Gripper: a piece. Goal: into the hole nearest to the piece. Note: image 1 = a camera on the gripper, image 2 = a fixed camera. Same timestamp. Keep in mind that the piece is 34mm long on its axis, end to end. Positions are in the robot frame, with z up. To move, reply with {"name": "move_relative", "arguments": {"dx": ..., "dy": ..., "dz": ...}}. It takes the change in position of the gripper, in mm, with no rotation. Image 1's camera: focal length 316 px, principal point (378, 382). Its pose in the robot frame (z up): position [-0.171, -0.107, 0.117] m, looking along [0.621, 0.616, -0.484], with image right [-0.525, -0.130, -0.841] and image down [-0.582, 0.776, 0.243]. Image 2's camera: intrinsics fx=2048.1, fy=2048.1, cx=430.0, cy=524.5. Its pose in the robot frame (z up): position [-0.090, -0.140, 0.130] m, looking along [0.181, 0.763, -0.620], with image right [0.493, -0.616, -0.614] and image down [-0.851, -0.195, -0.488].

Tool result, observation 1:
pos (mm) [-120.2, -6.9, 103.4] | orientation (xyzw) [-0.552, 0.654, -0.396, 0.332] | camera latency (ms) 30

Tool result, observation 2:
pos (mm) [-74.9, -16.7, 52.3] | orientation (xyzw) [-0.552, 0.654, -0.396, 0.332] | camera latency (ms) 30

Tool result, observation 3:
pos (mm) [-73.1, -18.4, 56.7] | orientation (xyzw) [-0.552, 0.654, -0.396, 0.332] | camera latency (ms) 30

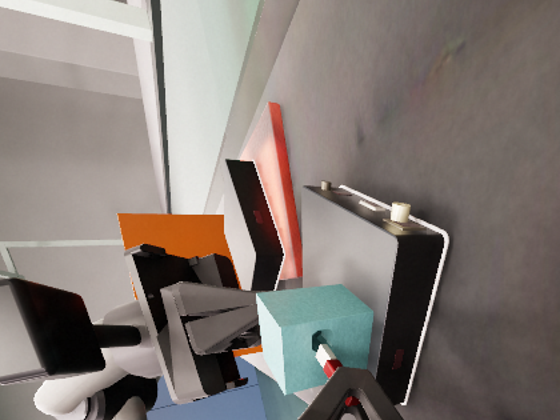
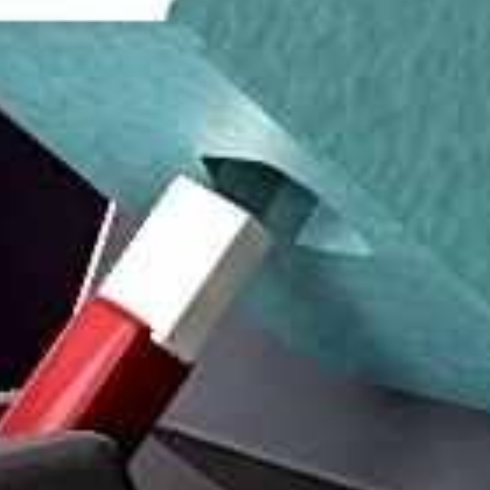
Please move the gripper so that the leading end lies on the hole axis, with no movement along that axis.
{"name": "move_relative", "arguments": {"dx": 0.0, "dy": -4.3, "dz": -1.2}}

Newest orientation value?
[-0.552, 0.654, -0.396, 0.332]

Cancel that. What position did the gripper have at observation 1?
[-120.2, -6.9, 103.4]
